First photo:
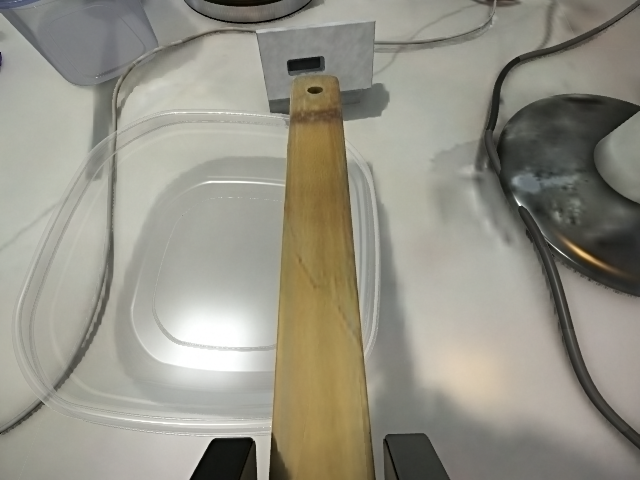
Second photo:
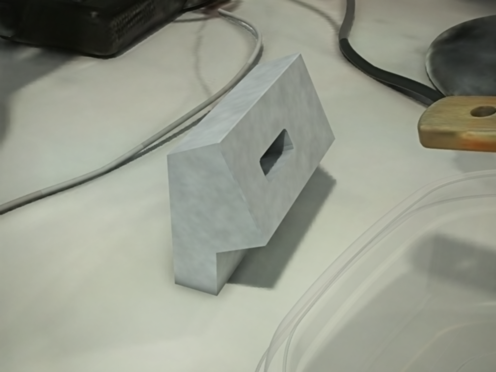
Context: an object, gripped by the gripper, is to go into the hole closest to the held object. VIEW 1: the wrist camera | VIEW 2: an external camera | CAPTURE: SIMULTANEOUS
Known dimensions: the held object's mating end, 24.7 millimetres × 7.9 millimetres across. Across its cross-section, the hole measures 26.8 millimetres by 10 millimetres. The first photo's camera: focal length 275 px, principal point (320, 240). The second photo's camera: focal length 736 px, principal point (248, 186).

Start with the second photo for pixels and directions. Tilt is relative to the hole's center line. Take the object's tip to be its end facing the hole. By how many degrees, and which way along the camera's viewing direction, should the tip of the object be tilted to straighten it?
5.2° toward the camera
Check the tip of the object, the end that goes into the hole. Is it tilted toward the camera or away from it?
Away from it
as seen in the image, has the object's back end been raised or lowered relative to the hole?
it's been lowered.
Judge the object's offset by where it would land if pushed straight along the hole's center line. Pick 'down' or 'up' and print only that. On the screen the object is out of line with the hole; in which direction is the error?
up
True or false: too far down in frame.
False
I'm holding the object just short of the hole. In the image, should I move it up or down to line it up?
down
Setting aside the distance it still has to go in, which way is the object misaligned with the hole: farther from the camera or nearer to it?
Nearer
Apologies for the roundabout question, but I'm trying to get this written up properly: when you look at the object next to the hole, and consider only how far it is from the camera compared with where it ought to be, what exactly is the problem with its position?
It's too close to the camera
